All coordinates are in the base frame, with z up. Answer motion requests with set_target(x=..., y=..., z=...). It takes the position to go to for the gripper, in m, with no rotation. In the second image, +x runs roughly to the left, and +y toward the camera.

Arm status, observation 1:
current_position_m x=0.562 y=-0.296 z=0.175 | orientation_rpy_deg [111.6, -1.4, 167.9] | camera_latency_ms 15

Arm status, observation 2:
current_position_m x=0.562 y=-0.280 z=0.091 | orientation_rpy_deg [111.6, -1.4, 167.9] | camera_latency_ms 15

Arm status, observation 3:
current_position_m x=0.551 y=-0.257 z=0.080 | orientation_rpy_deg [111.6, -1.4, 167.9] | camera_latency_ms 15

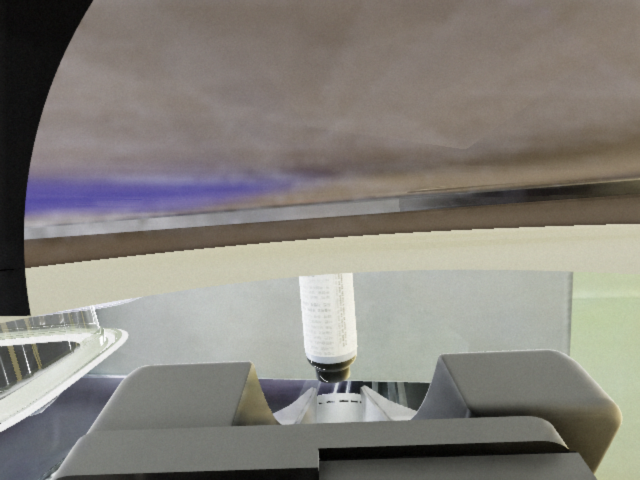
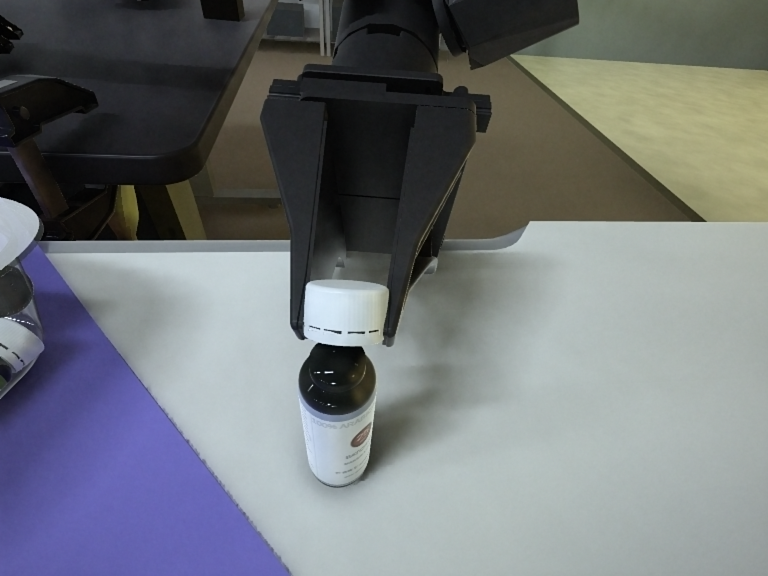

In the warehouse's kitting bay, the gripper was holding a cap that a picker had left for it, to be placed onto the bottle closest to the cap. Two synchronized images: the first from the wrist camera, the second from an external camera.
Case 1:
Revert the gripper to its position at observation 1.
set_target(x=0.562, y=-0.296, z=0.175)

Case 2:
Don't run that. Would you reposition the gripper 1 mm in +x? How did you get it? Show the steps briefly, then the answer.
Now at x=0.551 y=-0.257 z=0.080
Move by x=0.001 y=0.000 z=0.000
x: 0.551 + 0.001 = 0.552
y: -0.257 + 0.000 = -0.257
z: 0.080 + 0.000 = 0.080
Final answer: set_target(x=0.552, y=-0.257, z=0.080)
